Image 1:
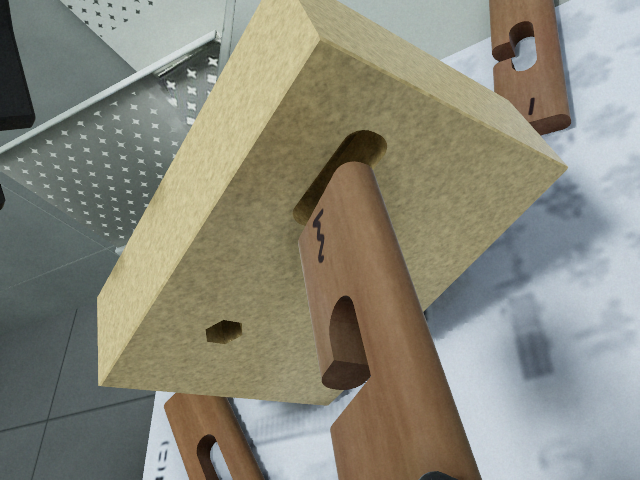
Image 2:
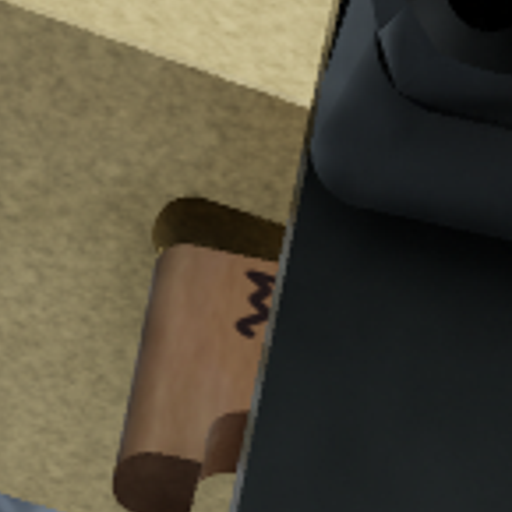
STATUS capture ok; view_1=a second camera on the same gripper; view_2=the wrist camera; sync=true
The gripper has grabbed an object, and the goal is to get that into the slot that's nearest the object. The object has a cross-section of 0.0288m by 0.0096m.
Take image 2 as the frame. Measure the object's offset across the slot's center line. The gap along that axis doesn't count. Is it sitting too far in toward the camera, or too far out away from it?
Too far in toward the camera
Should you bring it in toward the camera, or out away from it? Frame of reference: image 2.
Out away from it
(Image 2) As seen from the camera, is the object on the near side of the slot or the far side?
near
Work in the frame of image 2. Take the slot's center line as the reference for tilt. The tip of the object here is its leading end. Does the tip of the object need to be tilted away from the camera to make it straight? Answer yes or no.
no
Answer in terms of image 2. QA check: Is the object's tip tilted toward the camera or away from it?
The tip is tilted 8° away from the camera.
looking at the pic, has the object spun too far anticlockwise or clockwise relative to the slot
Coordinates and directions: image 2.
anticlockwise
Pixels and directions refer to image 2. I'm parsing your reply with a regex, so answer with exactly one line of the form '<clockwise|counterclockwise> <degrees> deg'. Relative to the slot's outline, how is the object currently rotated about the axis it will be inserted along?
counterclockwise 9 deg
